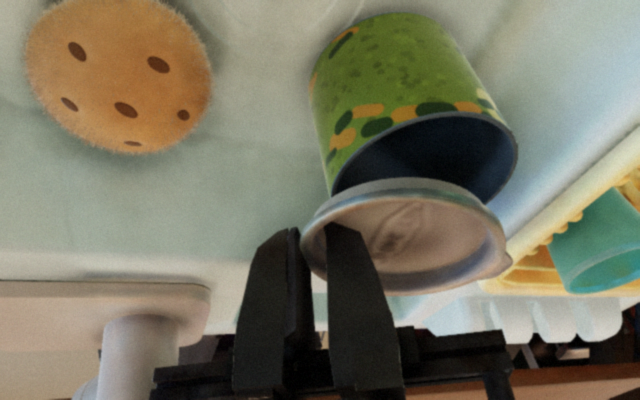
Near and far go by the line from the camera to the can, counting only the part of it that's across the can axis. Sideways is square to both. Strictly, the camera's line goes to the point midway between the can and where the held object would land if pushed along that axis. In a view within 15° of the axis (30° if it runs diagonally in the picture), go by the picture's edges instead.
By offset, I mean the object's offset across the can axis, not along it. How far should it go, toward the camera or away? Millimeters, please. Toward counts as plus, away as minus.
+5.6 mm

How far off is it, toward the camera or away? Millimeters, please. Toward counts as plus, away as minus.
-5.6 mm

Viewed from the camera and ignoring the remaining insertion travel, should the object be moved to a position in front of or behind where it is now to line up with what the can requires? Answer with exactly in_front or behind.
in_front

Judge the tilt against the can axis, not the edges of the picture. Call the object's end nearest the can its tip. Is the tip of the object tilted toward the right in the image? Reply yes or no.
yes

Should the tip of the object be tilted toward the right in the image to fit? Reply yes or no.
no

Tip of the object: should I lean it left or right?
Left.

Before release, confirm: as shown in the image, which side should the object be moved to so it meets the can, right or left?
Right

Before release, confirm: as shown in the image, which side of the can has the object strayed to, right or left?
Left

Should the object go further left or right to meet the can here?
right
